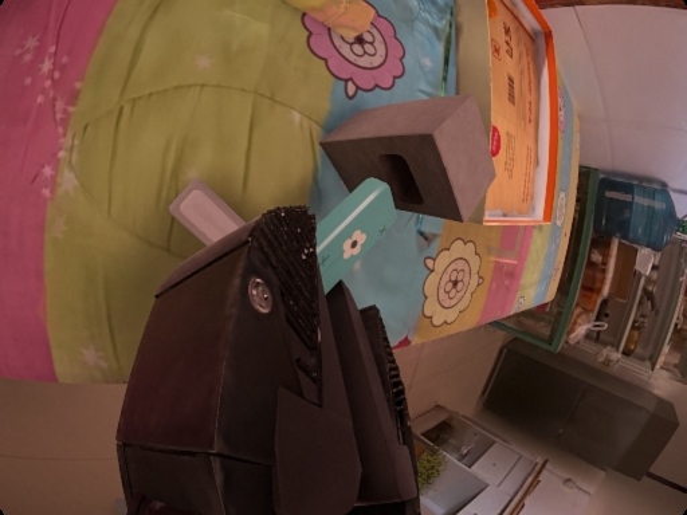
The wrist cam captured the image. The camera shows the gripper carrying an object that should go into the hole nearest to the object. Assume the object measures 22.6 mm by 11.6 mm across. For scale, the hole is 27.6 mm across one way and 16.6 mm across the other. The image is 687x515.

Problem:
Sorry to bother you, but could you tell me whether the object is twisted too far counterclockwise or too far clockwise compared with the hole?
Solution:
Clockwise

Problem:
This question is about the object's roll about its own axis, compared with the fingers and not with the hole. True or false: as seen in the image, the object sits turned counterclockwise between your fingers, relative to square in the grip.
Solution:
False

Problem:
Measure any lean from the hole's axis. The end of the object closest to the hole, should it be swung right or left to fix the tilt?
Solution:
It should be swung left.
